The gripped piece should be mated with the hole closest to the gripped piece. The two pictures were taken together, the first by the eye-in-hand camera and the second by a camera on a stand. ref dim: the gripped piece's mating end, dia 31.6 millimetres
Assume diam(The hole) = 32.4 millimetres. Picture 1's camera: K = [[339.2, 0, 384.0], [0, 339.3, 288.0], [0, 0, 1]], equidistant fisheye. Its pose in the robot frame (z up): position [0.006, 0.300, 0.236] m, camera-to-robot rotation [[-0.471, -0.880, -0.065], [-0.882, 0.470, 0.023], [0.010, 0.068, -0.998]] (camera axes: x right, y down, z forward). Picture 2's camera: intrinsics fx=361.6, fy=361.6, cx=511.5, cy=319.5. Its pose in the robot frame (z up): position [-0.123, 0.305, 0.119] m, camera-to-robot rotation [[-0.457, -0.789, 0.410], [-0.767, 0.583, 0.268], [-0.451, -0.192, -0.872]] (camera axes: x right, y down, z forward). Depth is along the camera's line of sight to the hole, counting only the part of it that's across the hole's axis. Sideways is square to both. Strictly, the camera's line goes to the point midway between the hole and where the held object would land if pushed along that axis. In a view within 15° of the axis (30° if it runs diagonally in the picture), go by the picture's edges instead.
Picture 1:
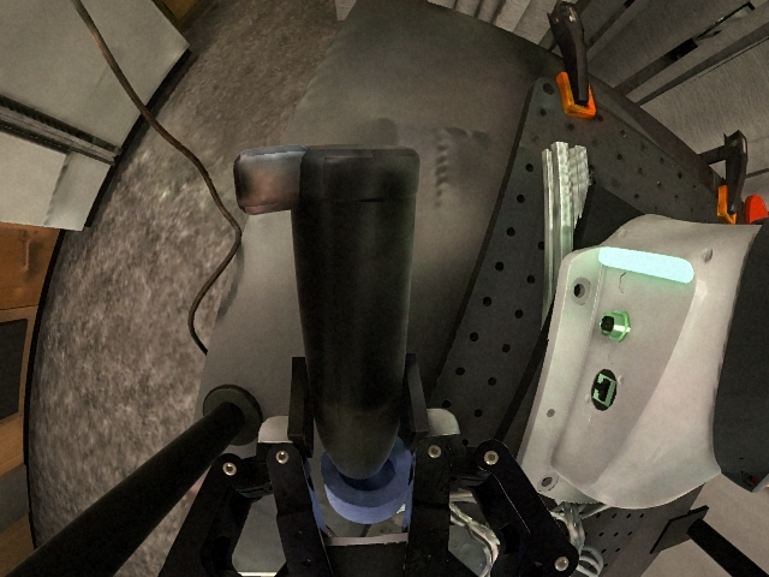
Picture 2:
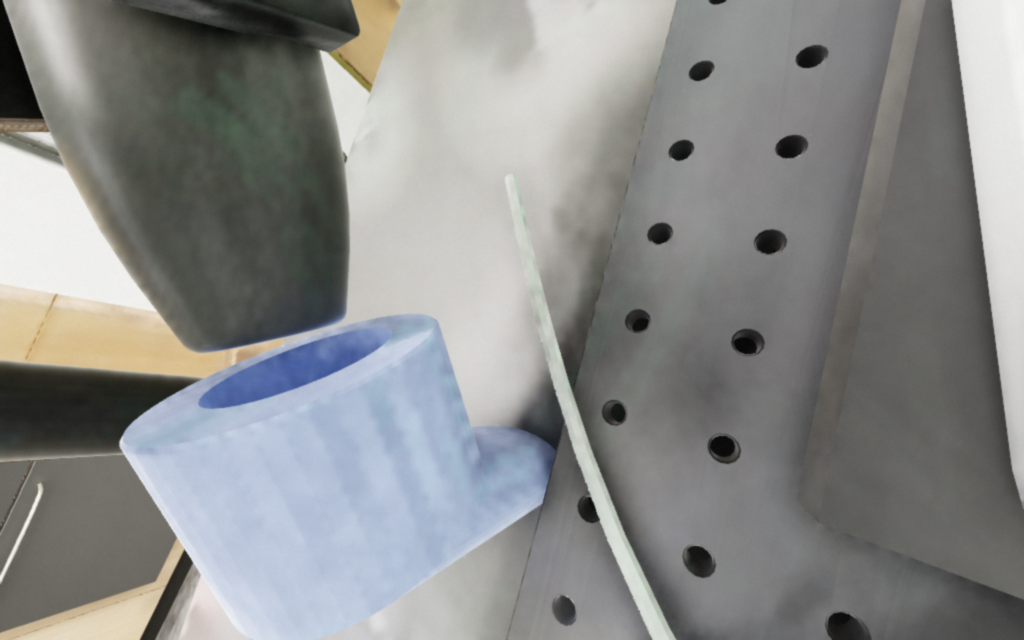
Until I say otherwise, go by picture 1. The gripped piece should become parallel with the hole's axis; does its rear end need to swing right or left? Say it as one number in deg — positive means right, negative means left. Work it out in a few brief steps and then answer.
Leading end at (359, 461)
50 mm back along its center line: (356, 396)
If it were straight, that would be at (358, 410)
The difference has a component of 1.7 px left
At about 2.37 px/mm, that's 1.7 / 2.37 = 0.7 mm
Its rear end leans asin(0.7 / 50) = 1° that way, so its leading end points right
Answer: 1
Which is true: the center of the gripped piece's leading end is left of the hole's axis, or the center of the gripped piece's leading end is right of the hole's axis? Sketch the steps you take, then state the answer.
Leading end at (359, 461), hole at (366, 464)
Gap along the axis ≈ 5.4 mm
Pushed straight in, it lands at (359, 465)
Its miss has a component of 7.6 px left
Scale that way ≈ 1.85 px/mm
Offset = 7.6 / 1.85 = 4.1 mm
Answer: left
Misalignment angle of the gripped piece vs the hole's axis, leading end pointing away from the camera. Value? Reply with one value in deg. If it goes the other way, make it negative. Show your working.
Leading end at (359, 461)
50 mm back along its center line: (356, 396)
If it were straight, that would be at (358, 410)
The difference has a component of 15.2 px farther from the camera
At about 1.91 px/mm, that's 15.2 / 1.91 = 8.0 mm
Its rear end leans asin(8.0 / 50) = 9° that way, so its leading end points closer to the camera
Answer: -9
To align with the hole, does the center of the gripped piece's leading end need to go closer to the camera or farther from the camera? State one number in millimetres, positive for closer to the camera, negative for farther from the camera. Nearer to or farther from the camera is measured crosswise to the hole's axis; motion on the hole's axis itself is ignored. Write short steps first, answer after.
Picture 1: leading end at (359, 461), hole at (366, 464)
Picture 2: leading end at (276, 337), hole at (305, 360)
Let g be the gap along the axis, d the offset away from picture 1's camera, and s the offset to the right in picture 1
s ≈ -4.1 mm
In picture 1 it looks 1.7 mm out along the axis: 0.42 g + 0.91 d + 0.02 s = 1.7
In picture 2 it looks 5.9 mm out along the axis: 0.98 g + 0.12 d - 0.17 s = 5.9
Solving: g = 5.4 mm, d = -0.5 mm
Answer: -0.5
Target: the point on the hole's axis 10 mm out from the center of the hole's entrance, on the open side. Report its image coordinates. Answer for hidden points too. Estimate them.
(367, 456)
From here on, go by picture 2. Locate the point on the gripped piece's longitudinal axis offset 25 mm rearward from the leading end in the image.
(237, 201)
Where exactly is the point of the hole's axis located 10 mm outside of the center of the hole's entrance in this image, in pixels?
(283, 310)
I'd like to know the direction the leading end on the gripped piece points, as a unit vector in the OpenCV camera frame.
[0.19, 0.97, 0.13]
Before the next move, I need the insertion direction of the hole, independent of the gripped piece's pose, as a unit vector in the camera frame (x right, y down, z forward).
[0.24, 0.93, 0.28]
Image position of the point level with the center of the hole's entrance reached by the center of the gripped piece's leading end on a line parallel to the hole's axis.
(288, 363)
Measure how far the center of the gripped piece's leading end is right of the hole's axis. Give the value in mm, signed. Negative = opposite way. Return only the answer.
-2.7
